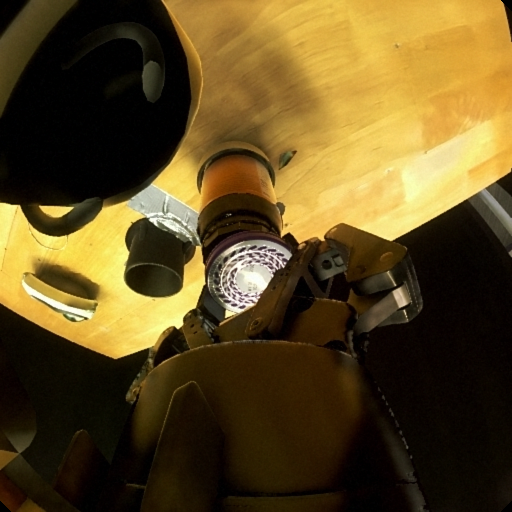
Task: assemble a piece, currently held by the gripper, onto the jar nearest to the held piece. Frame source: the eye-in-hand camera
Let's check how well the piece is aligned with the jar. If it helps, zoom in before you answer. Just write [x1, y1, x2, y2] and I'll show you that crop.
[180, 170, 340, 330]
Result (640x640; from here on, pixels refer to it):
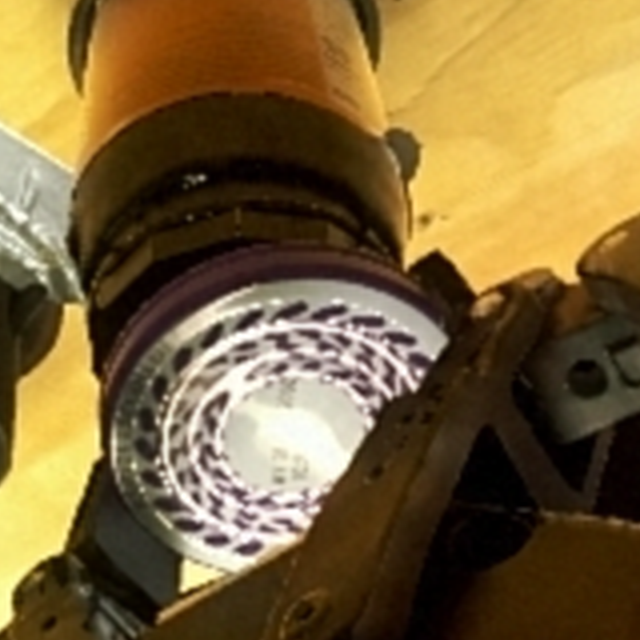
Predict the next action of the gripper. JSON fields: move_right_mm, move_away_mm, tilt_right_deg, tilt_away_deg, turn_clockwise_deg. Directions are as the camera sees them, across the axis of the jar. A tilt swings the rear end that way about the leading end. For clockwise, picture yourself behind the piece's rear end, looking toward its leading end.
{"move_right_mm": -5.8, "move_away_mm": 1.1, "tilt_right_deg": -4, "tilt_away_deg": 16, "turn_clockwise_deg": 0}
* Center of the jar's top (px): (250, 356)
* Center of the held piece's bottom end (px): (288, 411)
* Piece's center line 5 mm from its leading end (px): (292, 428)
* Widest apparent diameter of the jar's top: 317 px
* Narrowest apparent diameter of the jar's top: 210 px
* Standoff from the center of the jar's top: 15 mm
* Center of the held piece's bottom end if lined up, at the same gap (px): (255, 418)
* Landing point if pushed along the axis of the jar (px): (280, 349)
